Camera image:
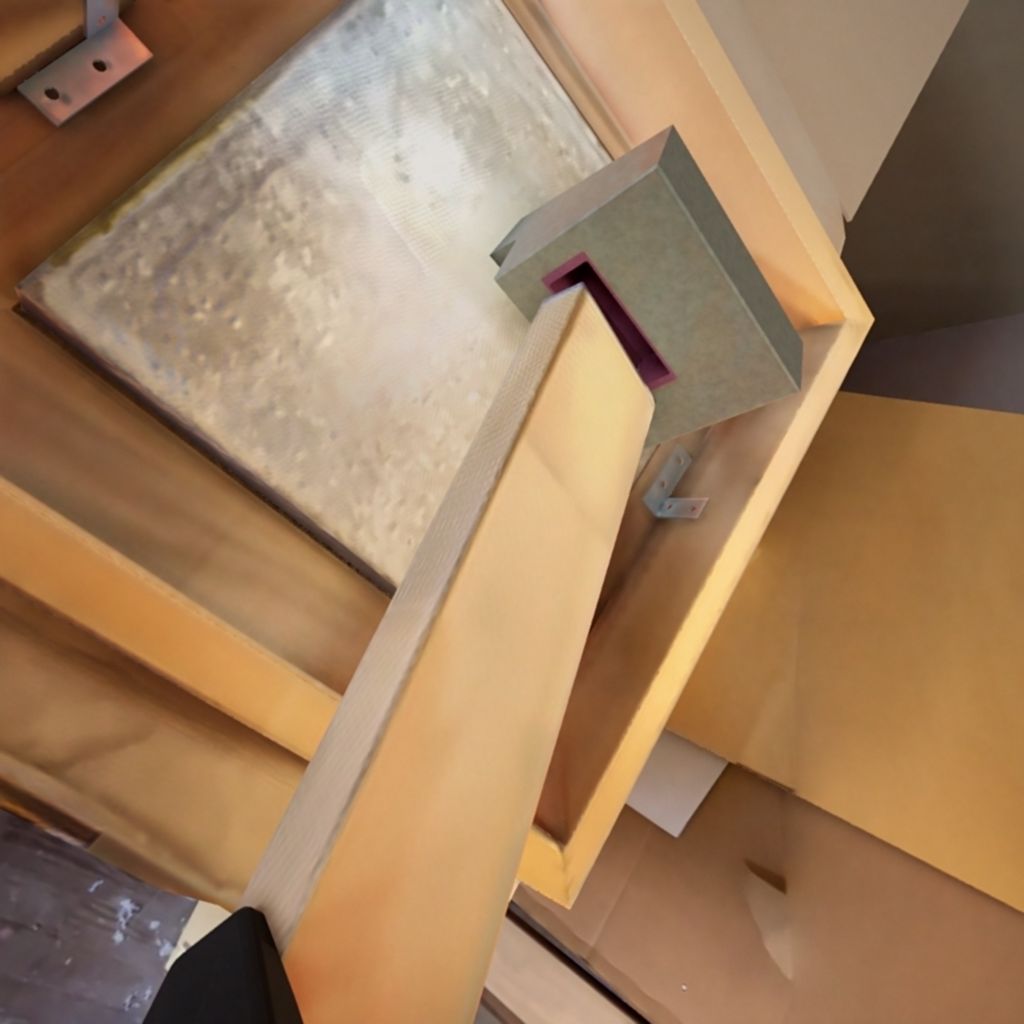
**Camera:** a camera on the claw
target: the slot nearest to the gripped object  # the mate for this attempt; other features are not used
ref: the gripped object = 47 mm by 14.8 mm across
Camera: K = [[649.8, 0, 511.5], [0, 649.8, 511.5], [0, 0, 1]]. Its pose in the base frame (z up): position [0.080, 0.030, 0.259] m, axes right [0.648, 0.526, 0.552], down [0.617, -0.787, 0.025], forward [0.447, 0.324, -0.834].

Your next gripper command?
Roll the gripped object 6° counterclockwise, as seen from its tail end. Shift the gripped object 2.5 mm away from the camera. Then slide it straight in.
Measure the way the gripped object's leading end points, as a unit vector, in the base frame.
[0.00, 0.94, -0.34]
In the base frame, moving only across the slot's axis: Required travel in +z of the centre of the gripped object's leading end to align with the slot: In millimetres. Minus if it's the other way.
-1.7
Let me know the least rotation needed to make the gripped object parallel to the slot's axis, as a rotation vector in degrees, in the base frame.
[-1, 0, 0]
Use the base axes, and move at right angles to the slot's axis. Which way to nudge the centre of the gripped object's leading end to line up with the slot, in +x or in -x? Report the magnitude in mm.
1.8 mm +x
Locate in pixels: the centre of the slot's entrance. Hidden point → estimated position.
(611, 330)
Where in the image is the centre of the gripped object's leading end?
(602, 352)
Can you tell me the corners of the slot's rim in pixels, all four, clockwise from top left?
(548, 285), (586, 260), (670, 373), (632, 390)
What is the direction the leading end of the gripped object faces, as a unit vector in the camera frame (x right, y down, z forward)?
[0.31, -0.74, 0.59]
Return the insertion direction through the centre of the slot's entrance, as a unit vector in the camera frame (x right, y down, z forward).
[0.30, -0.74, 0.60]
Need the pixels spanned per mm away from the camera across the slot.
2.6
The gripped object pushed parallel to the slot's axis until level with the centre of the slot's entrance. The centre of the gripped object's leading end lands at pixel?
(612, 323)
